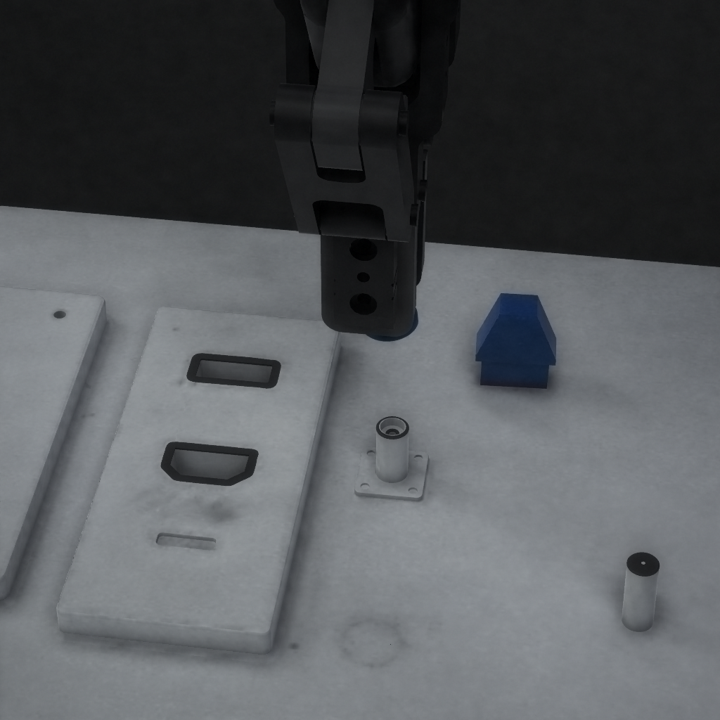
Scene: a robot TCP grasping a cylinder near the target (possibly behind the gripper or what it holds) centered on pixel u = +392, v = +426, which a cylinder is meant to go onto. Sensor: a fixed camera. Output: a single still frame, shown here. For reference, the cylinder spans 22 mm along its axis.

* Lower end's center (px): (389, 324)
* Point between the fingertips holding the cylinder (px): (373, 277)
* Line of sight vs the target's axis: 49 deg
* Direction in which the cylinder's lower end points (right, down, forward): [0.12, 0.77, 0.62]
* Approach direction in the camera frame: [-0.01, 0.77, 0.64]
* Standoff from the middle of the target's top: 25.9 mm
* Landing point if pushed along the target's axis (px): (387, 404)

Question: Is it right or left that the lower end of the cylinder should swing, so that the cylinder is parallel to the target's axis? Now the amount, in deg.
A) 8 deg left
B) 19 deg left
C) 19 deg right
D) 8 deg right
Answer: A

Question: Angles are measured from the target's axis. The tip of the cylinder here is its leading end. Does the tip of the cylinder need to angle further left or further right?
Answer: Further left

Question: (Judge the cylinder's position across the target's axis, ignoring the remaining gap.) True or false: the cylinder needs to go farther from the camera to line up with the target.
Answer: False

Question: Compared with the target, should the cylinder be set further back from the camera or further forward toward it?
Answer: Further forward
